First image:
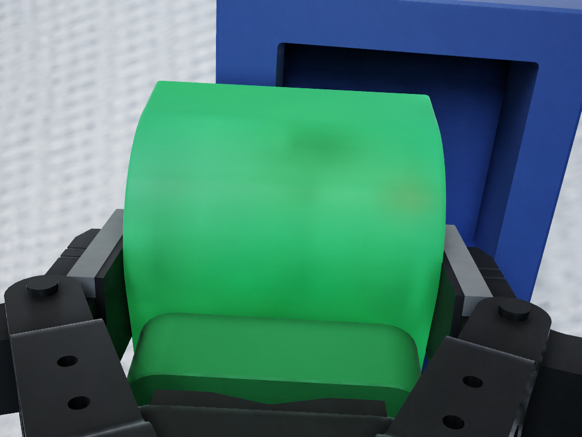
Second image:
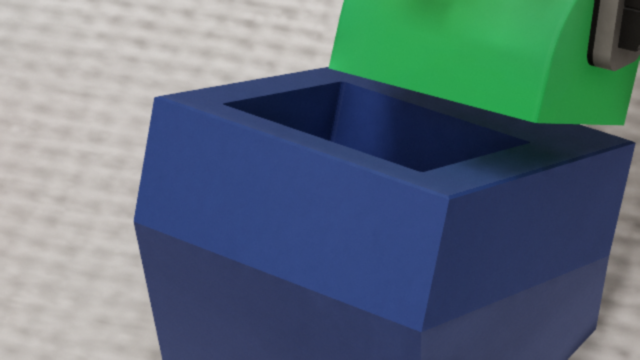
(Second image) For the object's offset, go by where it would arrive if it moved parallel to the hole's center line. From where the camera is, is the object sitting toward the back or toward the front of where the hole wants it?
front
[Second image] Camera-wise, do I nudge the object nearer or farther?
farther
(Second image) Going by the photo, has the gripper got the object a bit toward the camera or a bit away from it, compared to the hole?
A bit toward the camera, 8.0 mm.
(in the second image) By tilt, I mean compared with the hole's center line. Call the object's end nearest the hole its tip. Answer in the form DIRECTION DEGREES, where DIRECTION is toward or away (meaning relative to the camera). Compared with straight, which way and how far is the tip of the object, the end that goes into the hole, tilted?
toward 8
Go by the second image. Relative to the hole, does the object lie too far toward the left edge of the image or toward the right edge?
It lies too far toward the right edge.
